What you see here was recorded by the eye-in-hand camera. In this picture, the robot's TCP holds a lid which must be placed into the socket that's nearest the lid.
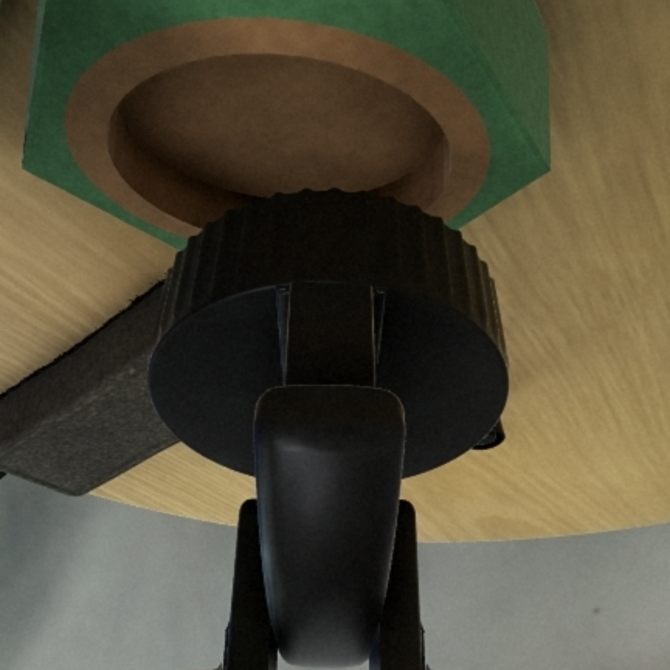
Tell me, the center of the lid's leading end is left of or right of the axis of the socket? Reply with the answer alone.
Right

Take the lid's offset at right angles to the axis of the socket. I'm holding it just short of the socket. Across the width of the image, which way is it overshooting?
To the right.

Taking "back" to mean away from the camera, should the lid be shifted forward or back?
forward

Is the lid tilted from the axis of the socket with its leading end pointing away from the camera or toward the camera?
Away

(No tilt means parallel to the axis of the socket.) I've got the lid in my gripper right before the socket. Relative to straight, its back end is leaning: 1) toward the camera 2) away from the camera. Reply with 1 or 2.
1

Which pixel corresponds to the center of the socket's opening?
[282, 172]

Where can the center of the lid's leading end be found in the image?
[330, 323]

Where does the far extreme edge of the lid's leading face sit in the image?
[322, 413]

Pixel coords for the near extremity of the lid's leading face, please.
[342, 186]

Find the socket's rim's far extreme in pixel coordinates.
[285, 244]

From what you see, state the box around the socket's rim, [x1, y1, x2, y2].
[107, 53, 452, 245]

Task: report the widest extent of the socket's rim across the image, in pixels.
347 px

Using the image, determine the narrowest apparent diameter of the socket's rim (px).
189 px

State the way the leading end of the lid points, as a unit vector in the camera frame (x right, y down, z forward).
[0.00, -0.86, 0.50]

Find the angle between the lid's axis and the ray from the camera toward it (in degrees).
49 degrees

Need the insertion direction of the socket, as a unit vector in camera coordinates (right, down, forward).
[0.02, -0.99, 0.14]

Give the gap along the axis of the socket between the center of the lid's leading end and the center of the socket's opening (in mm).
31.6 mm

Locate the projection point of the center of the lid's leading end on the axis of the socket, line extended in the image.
[277, 317]

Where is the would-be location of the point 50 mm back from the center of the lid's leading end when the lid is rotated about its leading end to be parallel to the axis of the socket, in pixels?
[324, 567]

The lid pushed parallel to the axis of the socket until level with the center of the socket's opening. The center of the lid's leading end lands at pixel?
[334, 181]
